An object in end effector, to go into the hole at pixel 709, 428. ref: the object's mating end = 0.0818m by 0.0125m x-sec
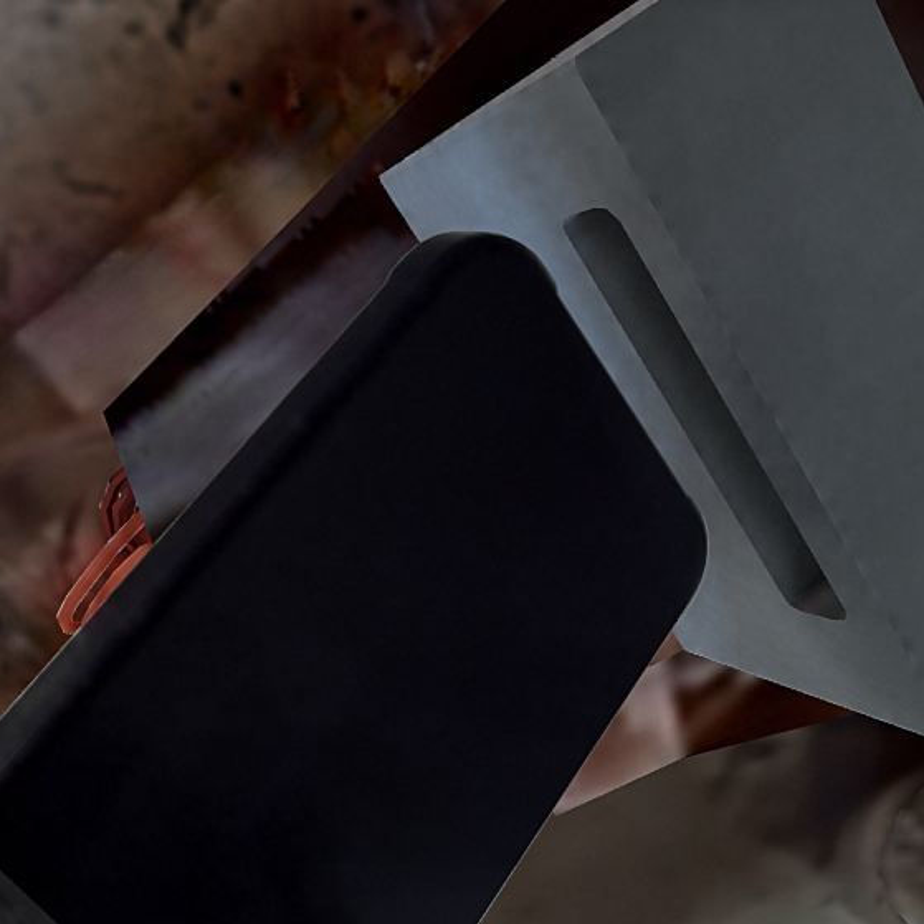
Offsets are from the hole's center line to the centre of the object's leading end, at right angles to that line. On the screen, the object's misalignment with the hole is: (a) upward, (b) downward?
(a) upward

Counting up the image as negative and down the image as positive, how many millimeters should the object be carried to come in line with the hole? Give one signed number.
+16 mm

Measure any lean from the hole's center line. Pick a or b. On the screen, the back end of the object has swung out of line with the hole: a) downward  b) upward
a

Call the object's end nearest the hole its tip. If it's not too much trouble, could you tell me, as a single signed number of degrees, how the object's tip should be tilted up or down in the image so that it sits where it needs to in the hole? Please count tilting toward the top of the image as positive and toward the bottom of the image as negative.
-12.3°

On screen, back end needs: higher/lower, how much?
Higher, 12.3°

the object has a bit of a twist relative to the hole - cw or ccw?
cw

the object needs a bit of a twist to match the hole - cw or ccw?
ccw

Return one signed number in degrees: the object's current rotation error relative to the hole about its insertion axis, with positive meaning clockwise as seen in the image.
16.3

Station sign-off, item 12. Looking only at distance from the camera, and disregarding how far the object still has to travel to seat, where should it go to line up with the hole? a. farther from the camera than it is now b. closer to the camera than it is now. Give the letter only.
a
